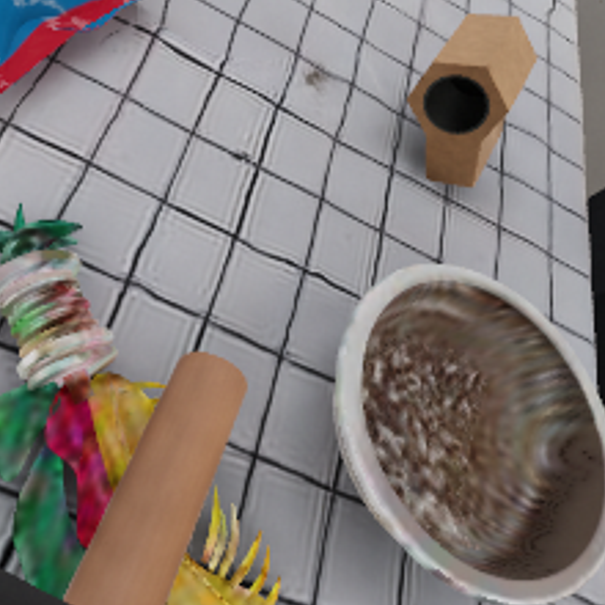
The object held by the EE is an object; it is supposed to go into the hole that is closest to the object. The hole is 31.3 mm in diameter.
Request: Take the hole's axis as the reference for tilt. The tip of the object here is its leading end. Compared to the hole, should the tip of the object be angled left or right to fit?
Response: Right.
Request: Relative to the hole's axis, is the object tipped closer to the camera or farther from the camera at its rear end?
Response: closer
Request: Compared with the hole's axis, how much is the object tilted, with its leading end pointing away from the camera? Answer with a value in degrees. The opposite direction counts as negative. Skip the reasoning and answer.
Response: 4
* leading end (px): (212, 374)
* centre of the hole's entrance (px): (455, 105)
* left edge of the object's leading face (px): (178, 358)
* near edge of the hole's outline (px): (472, 82)
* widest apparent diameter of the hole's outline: 60 px
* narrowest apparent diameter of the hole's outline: 53 px
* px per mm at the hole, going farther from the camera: 1.7
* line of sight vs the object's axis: 58°
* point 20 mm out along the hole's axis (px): (443, 124)
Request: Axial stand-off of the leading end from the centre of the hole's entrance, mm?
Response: Hard to tell from this far: roughly 185 to 223 mm. A closer look would settle it.
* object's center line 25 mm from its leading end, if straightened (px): (172, 429)
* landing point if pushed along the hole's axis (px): (420, 87)
